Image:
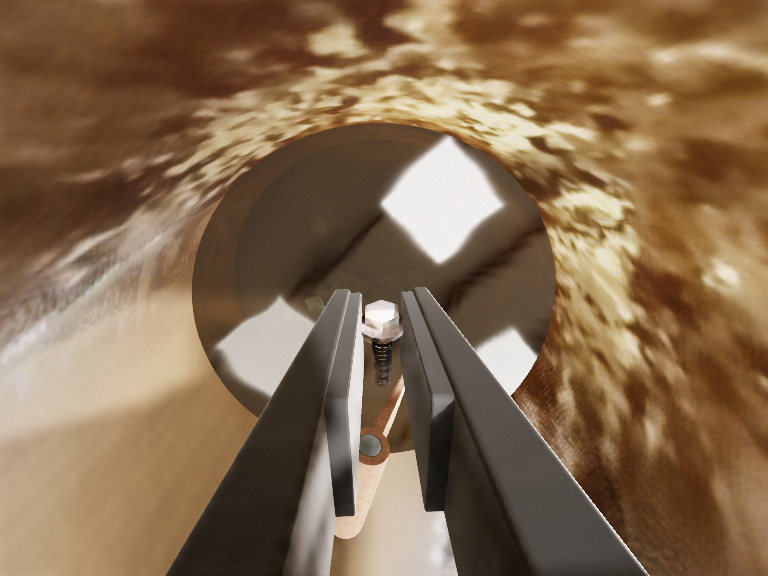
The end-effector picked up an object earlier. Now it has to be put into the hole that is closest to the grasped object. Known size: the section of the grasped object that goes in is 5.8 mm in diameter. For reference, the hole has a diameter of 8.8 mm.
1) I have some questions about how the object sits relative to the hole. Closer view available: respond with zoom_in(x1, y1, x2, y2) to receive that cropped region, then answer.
zoom_in(240, 270, 500, 530)
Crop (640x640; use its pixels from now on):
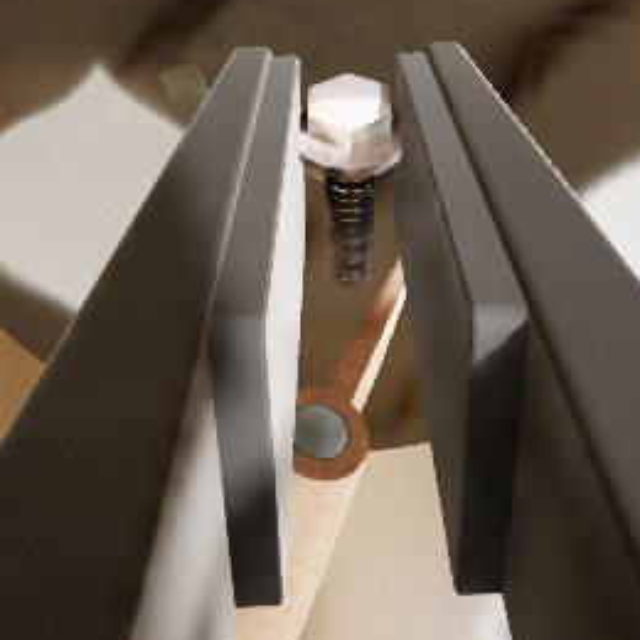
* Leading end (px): (350, 272)
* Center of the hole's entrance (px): (318, 430)
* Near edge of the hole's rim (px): (310, 456)
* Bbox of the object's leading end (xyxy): [327, 254, 372, 292]
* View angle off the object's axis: 38.2°
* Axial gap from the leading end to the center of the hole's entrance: 30.5 mm
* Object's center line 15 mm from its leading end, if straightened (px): (382, 173)
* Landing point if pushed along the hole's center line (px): (295, 442)
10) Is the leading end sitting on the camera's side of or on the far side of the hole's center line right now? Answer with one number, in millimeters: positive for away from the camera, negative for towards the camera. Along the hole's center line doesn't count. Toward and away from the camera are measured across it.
-3.2
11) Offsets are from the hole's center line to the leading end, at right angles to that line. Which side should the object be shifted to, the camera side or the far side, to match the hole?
The far side, 3.2 mm.
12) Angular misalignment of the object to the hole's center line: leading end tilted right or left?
Right
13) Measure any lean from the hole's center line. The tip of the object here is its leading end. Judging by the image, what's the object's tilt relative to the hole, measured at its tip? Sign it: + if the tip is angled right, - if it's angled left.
11.4°
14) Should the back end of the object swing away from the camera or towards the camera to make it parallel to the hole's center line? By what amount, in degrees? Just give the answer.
15.7° away
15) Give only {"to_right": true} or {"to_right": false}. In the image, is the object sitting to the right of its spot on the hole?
{"to_right": false}
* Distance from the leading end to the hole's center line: 4.2 mm
